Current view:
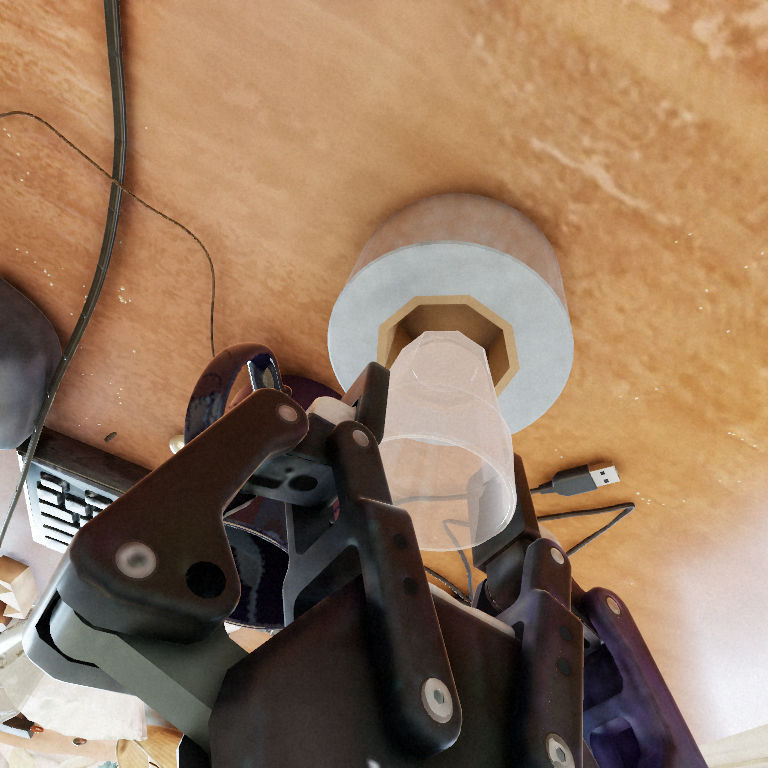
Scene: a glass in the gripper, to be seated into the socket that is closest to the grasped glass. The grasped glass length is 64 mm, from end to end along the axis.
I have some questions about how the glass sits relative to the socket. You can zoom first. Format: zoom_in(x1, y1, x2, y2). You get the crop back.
zoom_in(280, 220, 630, 570)
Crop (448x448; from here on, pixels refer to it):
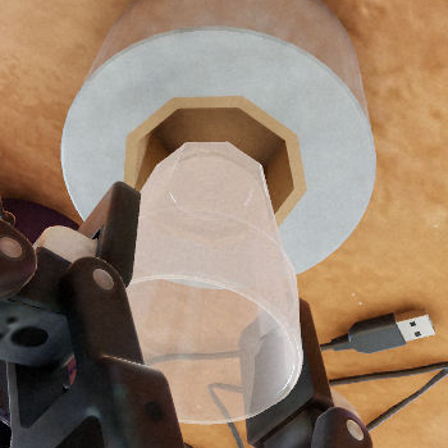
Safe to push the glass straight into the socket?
Not yet. Move the glass 0.19 cm toward the camera. Then push it straight in.
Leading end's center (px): [210, 186]
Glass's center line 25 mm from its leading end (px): [202, 242]
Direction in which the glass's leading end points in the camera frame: [0.17, -0.62, 0.77]
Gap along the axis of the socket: 0.26 cm
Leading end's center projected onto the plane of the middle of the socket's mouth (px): [210, 181]
